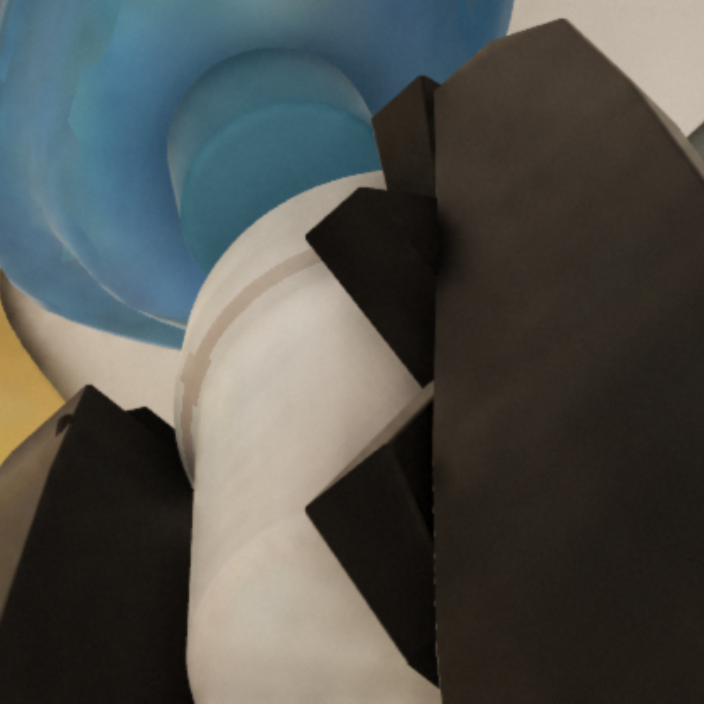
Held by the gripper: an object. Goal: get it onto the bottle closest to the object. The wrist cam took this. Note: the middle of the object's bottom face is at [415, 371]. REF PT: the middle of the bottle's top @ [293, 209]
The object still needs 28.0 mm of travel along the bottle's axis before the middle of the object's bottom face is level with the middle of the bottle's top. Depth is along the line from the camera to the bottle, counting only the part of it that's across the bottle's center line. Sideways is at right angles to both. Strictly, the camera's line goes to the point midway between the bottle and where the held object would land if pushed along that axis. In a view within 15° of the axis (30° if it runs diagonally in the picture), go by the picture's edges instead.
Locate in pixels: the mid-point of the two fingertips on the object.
[417, 365]
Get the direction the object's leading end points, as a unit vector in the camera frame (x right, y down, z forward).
[0.07, -0.44, 0.89]
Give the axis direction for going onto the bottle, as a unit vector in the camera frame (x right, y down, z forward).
[-0.14, -0.36, 0.92]
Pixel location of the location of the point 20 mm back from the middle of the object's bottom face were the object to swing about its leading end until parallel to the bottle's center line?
[507, 584]
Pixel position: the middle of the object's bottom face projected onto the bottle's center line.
[365, 406]
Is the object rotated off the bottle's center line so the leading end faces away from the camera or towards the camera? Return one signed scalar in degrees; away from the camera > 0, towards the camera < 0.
-0.9
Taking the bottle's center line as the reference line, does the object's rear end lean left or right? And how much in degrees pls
left, 13.1°
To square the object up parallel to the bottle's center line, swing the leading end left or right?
left
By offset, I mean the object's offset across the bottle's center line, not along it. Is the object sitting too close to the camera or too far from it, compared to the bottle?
Too close
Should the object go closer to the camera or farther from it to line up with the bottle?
Farther
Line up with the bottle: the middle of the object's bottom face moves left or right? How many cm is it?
left, 0.3 cm
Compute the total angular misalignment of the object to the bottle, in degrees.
13.2°
